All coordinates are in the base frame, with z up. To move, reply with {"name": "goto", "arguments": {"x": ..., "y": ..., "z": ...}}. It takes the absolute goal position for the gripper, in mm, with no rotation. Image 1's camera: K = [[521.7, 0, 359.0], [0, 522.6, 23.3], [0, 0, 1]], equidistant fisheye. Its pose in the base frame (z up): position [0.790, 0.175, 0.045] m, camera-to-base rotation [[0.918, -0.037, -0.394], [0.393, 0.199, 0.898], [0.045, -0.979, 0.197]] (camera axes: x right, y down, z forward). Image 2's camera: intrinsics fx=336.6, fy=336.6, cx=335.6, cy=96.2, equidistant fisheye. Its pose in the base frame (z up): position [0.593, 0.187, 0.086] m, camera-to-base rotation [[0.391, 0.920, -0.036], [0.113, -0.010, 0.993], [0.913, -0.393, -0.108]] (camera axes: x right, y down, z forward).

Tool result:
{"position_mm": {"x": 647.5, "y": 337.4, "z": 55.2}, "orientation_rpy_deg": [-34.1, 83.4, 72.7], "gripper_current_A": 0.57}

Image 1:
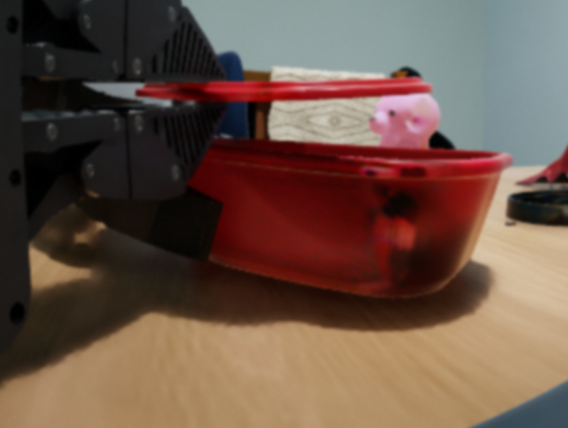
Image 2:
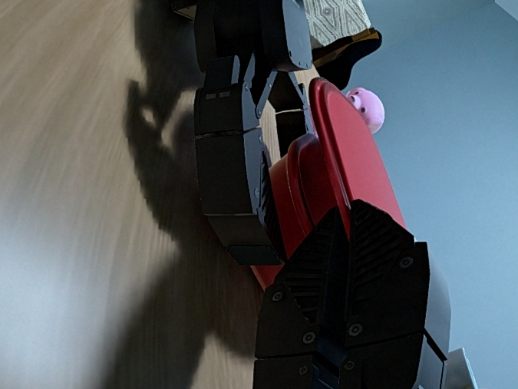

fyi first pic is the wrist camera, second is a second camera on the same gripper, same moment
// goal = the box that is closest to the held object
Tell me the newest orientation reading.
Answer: [-34.1, 83.4, 72.7]
